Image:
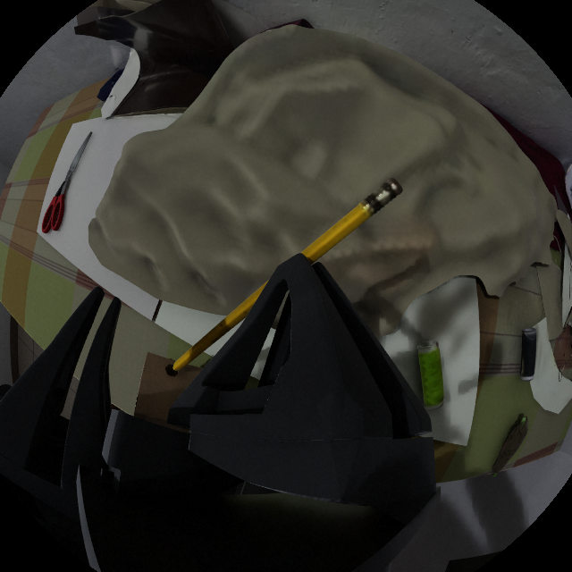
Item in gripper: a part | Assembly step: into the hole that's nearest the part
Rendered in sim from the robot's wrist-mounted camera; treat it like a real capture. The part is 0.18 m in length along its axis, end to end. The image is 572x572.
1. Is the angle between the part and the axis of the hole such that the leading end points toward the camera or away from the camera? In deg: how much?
5 degrees away
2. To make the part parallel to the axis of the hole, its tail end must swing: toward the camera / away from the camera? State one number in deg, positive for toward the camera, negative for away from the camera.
-5
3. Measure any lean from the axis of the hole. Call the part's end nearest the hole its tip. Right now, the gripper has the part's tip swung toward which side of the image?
Left
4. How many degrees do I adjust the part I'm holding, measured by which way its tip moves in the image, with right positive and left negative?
13°
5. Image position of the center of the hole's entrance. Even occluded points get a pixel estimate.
(172,370)
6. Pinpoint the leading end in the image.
(174,368)
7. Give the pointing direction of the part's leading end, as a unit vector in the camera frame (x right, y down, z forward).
[-0.72, 0.58, 0.40]
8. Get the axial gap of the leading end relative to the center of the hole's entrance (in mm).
2
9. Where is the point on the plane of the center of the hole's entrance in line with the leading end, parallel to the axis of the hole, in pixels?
(174,369)
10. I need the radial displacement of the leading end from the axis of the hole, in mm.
2
